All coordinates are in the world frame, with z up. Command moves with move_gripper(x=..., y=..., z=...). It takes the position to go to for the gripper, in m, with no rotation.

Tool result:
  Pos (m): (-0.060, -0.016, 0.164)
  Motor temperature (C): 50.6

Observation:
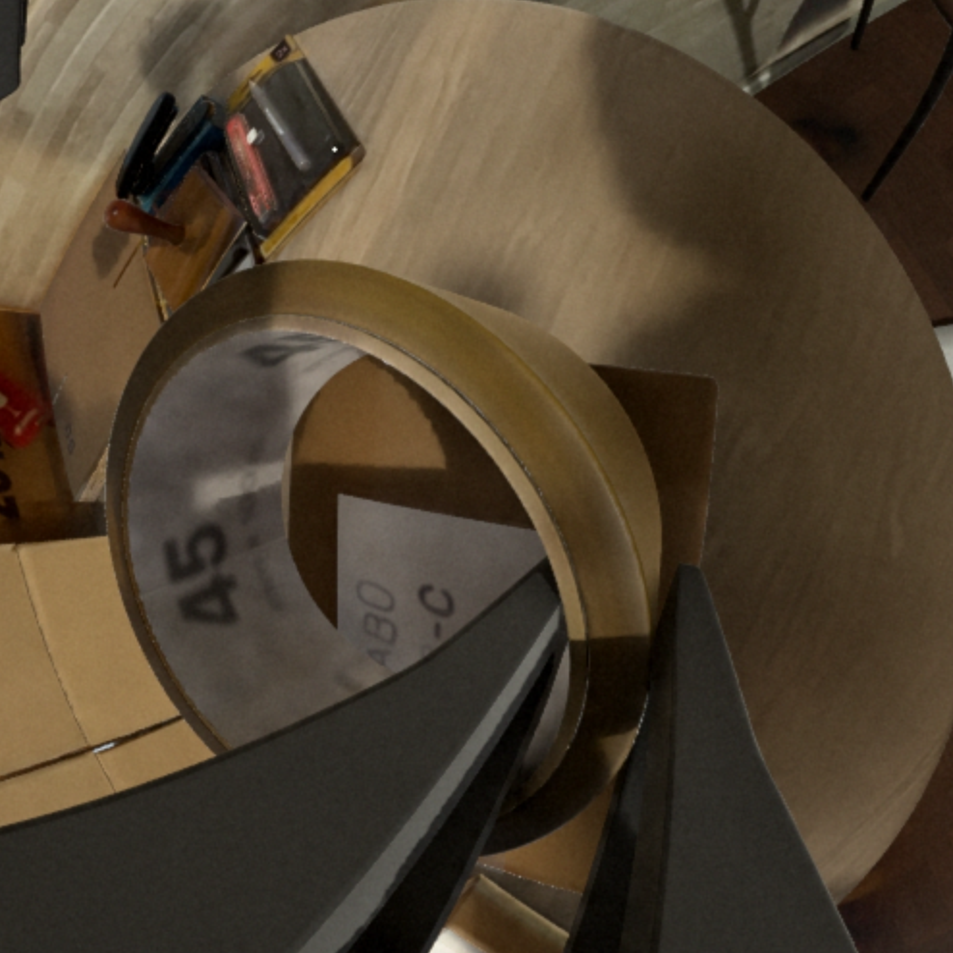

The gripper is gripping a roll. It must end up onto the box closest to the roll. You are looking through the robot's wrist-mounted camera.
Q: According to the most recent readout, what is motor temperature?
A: 50.6 C

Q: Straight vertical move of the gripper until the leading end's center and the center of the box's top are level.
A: move_gripper(x=-0.060, y=-0.016, z=0.148)

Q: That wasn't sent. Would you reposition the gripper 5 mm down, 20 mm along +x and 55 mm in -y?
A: move_gripper(x=-0.040, y=-0.071, z=0.159)
